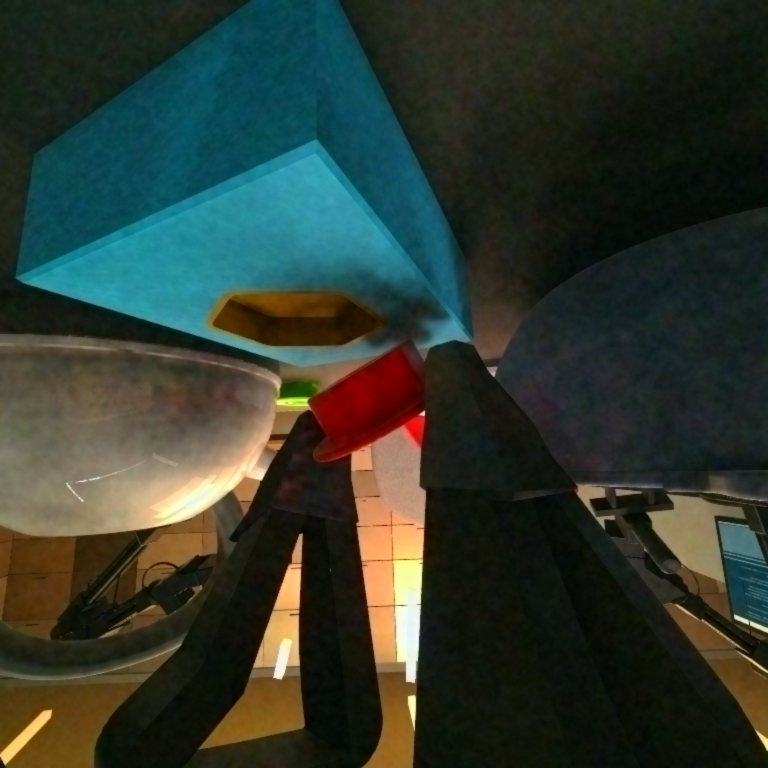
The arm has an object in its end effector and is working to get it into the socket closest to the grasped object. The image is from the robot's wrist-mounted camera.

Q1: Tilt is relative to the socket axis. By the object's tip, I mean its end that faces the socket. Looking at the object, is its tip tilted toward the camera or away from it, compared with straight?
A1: toward
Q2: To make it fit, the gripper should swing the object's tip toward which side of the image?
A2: Right
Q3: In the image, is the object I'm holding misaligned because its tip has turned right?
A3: No
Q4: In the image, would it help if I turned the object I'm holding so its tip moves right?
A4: Yes
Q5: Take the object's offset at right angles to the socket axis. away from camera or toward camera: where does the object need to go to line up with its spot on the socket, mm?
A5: toward camera, 6.3 mm
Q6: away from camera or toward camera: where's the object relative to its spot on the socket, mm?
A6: away from camera, 6.3 mm
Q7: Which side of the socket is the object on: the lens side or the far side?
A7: the far side
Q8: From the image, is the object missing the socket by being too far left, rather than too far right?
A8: No
